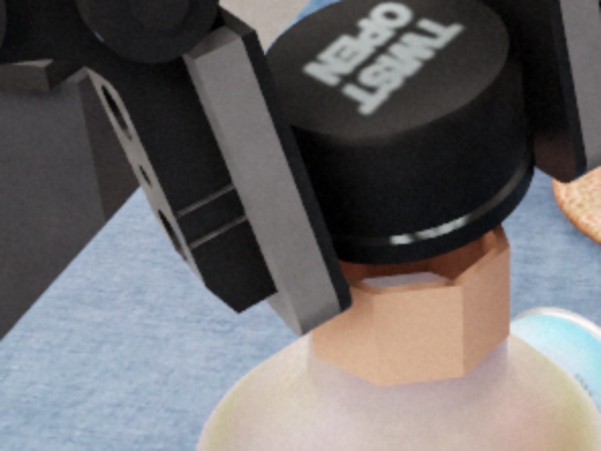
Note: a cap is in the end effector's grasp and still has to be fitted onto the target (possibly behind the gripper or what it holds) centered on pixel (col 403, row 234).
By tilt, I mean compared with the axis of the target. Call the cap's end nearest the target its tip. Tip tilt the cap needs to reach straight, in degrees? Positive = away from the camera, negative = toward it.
-11°
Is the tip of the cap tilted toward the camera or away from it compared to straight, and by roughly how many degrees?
Away from the camera, 11°
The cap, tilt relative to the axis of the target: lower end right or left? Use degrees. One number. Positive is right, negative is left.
7
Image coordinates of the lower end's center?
(402,170)
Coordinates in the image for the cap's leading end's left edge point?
(272,189)
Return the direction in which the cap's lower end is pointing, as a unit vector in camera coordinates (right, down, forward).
[0.17, 0.74, 0.65]
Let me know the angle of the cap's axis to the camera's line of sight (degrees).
51°
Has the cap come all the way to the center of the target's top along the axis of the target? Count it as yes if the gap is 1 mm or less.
no
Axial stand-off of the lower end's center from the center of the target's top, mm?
9.3 mm
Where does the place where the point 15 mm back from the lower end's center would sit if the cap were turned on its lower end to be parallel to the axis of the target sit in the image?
(396,57)
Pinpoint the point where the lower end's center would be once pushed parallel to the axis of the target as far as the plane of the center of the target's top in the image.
(405,234)
